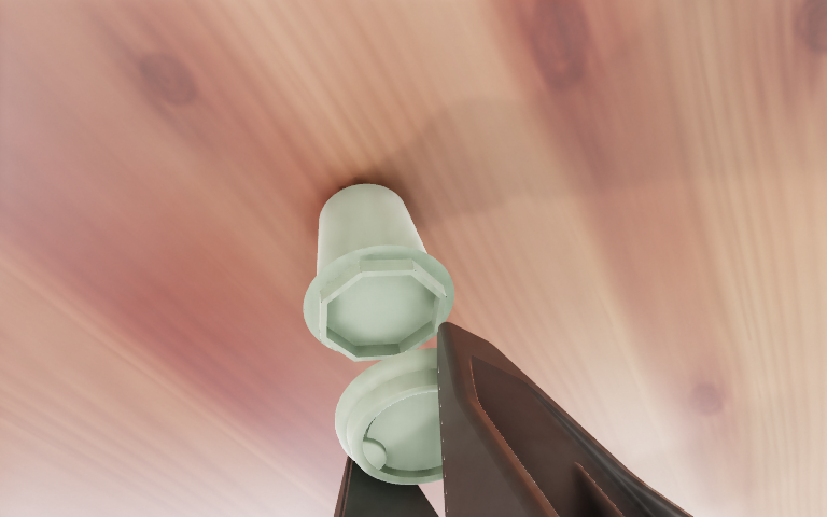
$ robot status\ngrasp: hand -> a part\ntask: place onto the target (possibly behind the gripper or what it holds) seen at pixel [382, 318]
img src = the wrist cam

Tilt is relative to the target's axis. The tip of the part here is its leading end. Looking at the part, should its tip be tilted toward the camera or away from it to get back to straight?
toward

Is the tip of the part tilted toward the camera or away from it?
away

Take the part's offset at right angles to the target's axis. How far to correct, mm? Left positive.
4.0 mm

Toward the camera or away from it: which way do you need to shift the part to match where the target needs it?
Toward

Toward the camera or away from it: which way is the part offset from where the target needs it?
Away
